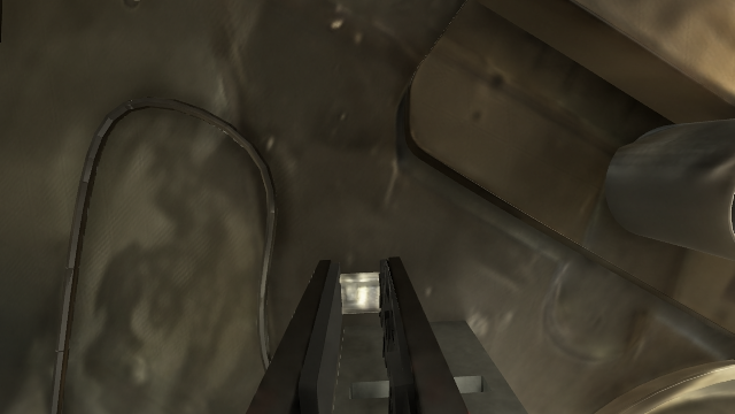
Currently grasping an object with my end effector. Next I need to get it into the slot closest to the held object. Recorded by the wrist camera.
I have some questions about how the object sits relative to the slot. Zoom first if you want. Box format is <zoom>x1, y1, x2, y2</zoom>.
<zoom>250, 194, 470, 414</zoom>
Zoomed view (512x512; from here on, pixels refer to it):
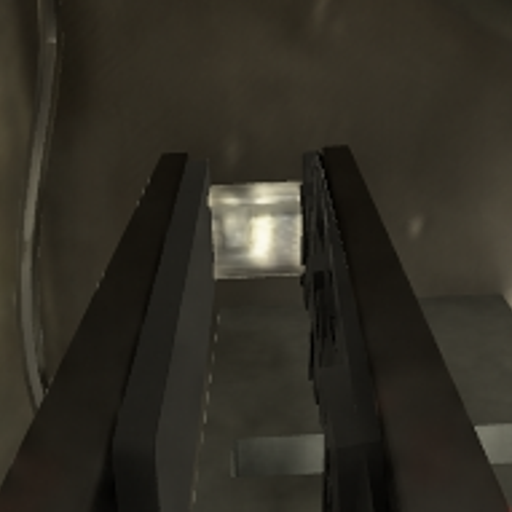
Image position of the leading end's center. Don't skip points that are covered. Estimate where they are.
(260, 269)
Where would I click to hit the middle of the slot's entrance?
(292, 454)
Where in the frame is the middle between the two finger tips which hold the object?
(258, 215)
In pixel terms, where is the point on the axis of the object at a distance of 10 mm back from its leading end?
(257, 208)
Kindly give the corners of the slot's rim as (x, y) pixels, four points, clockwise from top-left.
(232, 439), (350, 432), (356, 470), (230, 477)
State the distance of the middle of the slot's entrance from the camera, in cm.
11.7 cm
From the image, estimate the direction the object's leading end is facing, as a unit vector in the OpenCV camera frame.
[0.04, 0.97, 0.24]
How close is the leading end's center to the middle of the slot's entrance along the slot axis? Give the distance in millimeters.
30 mm
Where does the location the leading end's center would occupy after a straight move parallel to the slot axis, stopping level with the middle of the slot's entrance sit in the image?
(271, 458)
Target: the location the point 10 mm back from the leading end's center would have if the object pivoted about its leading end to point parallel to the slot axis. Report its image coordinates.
(256, 204)
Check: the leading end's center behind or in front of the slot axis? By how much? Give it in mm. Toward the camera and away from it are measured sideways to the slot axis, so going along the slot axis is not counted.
0 mm
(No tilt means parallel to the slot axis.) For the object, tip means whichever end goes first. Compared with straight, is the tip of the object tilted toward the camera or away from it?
The tip is tilted 7° away from the camera.
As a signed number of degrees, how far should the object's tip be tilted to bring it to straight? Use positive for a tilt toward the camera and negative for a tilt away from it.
+7°
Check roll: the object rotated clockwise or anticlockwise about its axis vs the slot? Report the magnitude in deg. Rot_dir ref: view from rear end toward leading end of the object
1° anticlockwise
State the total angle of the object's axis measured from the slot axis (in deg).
7
